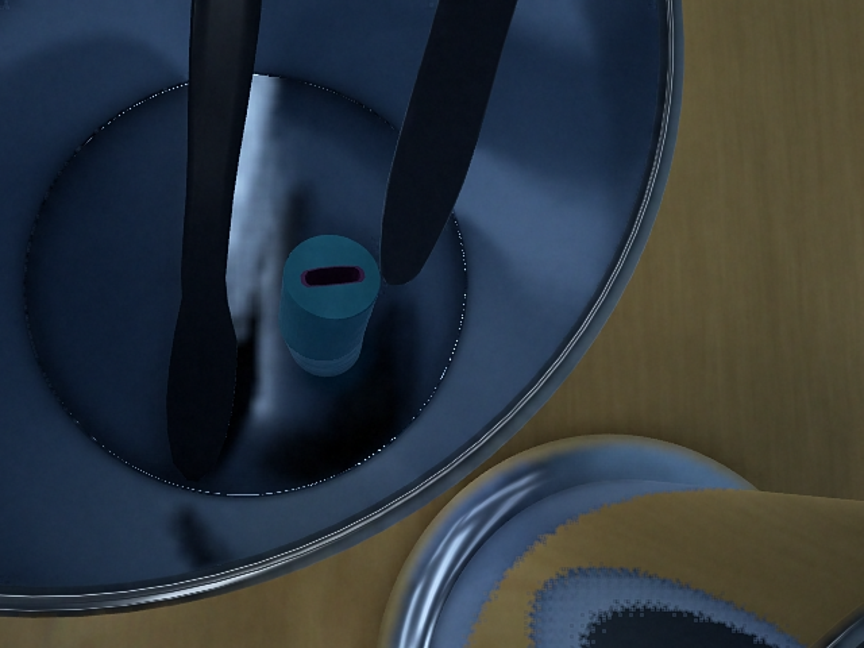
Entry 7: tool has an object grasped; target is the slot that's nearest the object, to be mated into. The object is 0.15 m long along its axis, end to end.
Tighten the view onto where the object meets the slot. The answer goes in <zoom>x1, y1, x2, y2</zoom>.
<zoom>240, 130, 510, 400</zoom>
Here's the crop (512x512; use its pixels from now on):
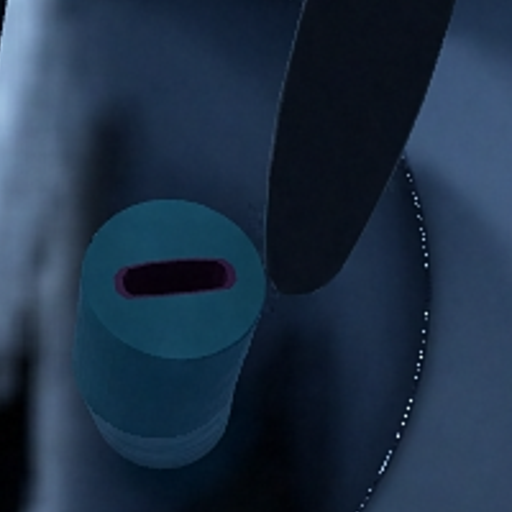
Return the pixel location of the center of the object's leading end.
(299, 283)
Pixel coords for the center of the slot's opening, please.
(175, 277)
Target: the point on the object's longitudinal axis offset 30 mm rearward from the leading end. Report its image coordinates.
(349, 102)
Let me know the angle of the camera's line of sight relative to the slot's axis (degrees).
29°
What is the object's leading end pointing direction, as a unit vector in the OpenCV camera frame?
[-0.19, 0.48, 0.86]
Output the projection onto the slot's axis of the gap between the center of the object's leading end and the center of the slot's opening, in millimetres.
10 mm
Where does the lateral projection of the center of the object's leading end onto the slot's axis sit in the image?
(186, 230)
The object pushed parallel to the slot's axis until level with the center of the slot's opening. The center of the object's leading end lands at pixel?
(281, 327)
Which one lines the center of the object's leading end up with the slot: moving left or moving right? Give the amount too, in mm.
left, 13 mm
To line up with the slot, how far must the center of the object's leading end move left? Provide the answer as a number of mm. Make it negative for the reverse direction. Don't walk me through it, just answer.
13
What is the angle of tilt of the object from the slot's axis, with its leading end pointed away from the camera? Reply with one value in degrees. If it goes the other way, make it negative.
-3
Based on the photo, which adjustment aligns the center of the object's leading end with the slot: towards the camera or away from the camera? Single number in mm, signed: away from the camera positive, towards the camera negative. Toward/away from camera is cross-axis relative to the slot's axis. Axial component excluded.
2
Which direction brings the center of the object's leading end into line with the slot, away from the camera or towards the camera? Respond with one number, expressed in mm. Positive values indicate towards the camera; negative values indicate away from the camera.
-2
